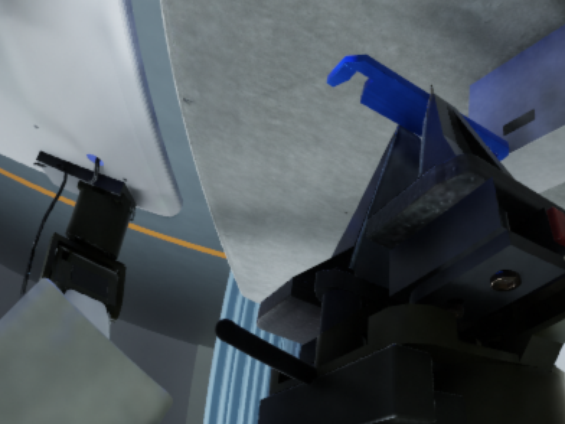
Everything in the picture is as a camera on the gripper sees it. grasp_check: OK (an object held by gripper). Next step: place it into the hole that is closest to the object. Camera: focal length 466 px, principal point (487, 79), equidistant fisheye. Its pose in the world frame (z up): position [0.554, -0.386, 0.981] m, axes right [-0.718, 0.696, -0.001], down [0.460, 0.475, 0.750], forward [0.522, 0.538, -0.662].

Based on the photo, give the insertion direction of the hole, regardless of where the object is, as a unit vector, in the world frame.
[0.00, 1.00, 0.00]
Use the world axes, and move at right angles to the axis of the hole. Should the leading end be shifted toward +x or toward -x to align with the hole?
-x
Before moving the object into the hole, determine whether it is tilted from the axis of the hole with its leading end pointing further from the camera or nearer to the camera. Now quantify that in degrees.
0°
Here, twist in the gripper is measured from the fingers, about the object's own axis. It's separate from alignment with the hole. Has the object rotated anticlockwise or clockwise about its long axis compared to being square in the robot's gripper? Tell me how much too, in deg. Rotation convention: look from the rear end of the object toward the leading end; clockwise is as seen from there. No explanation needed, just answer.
clockwise, 2°
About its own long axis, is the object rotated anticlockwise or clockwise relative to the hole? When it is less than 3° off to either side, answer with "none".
anticlockwise
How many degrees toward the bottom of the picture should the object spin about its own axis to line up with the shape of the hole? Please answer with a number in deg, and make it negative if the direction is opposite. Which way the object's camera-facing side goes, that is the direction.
12
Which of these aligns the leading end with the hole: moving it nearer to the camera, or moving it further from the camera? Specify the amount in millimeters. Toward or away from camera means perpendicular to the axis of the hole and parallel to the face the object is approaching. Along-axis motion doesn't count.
further, 4.4 mm
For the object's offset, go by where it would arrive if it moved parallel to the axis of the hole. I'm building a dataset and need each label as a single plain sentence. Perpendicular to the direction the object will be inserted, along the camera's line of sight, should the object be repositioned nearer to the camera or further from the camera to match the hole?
It should be repositioned further from the camera.
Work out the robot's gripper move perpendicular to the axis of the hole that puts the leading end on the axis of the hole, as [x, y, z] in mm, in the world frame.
[-9.1, 0.0, -15.0]
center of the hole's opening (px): (518, 122)
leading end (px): (499, 158)
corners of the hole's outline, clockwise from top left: (503, 125), (534, 108), (535, 119), (503, 136)
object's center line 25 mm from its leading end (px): (454, 133)
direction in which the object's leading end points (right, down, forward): [0.69, 0.48, 0.54]
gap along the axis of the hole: 2.6 mm
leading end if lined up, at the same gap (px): (514, 120)
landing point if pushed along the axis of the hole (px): (503, 160)
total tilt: 1°
